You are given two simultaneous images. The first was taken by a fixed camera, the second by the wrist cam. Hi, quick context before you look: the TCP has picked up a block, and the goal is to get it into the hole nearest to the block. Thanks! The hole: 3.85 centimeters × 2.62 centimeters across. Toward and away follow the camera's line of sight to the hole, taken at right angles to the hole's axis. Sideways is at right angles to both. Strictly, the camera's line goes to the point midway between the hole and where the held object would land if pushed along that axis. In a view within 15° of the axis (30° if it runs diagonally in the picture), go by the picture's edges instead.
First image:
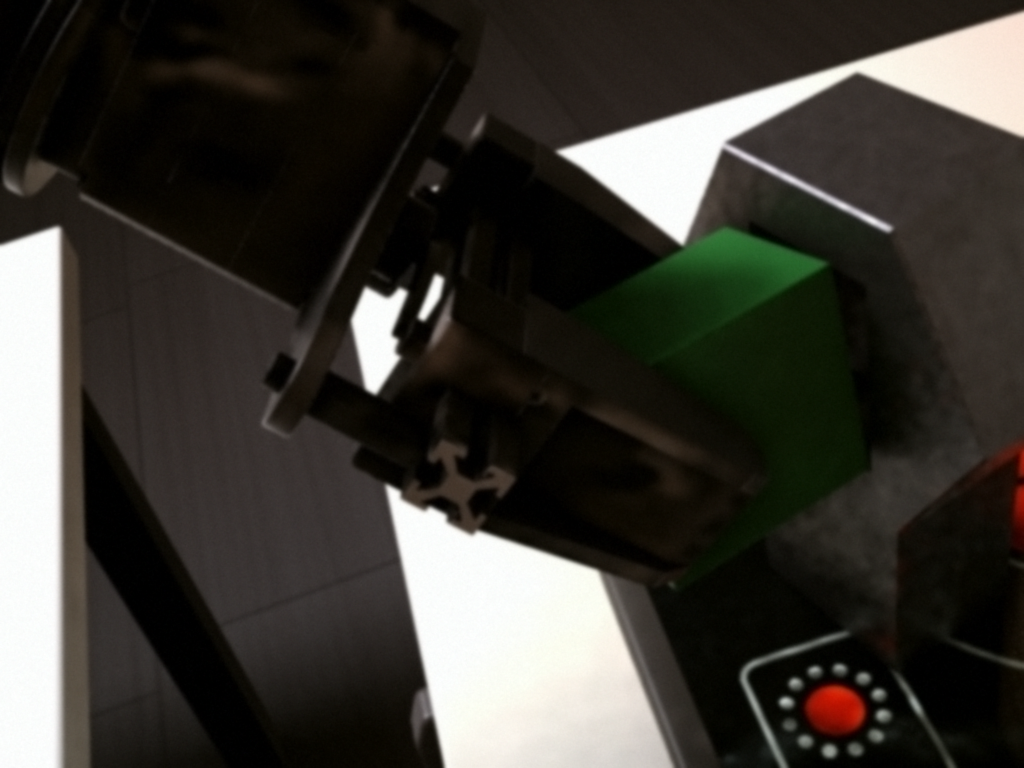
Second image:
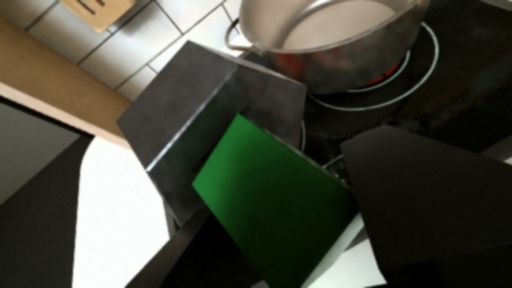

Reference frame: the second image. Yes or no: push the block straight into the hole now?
No. Roll the block 11° clockwise, as seen from its back end. Move the block 1.9 mm farther from the camera. Then guide it straight in.
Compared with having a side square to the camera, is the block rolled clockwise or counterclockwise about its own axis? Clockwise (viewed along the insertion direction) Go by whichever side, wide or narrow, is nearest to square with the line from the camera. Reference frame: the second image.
counterclockwise
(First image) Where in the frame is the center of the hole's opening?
x=810, y=348
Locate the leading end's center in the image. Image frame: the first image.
x=798, y=346
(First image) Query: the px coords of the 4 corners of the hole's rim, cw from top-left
x=748, y=219, x=866, y=286, x=871, y=473, x=766, y=398
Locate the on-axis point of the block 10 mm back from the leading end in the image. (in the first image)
x=749, y=374
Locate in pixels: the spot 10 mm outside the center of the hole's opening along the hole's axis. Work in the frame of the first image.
x=763, y=377
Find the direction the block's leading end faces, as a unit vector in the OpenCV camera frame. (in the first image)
[0.84, -0.46, 0.29]
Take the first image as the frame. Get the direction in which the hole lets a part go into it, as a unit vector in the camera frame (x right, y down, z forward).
[0.83, -0.47, 0.29]
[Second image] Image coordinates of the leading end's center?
x=249, y=161
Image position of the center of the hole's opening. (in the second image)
x=247, y=159
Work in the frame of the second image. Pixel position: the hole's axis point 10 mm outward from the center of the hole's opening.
x=265, y=174
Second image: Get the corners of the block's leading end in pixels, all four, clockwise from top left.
x=237, y=111, x=290, y=144, x=257, y=192, x=190, y=184
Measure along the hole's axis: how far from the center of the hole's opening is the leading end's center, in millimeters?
2.5 mm
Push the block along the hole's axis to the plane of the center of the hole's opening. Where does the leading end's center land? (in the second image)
x=245, y=157
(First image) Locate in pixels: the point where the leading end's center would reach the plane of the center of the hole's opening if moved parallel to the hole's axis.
x=810, y=339
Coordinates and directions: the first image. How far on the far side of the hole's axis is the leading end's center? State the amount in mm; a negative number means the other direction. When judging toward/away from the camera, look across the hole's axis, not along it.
-1.4
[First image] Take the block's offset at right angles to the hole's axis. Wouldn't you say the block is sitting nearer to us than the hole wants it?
Yes
